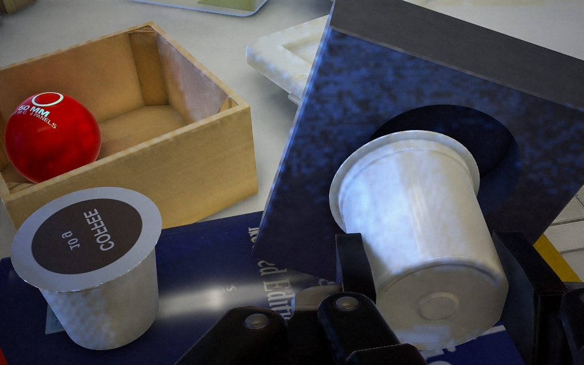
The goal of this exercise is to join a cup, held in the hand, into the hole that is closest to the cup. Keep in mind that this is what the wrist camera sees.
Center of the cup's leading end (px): (403, 192)
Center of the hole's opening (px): (438, 170)
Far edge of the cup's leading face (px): (404, 245)
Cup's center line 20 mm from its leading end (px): (416, 236)
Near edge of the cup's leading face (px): (402, 130)
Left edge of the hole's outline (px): (359, 170)
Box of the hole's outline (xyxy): [360, 105, 521, 226]
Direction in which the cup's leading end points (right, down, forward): [-0.04, -0.63, 0.77]
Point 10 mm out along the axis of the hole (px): (439, 191)
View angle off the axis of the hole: 40°
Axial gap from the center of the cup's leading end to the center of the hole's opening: 5.1 mm
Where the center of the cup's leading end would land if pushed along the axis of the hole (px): (404, 182)
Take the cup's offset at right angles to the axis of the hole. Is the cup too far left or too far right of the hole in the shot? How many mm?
Left, 10.8 mm
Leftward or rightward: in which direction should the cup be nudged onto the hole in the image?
Rightward
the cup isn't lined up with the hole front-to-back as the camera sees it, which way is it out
back, away from the camera
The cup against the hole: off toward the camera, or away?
away
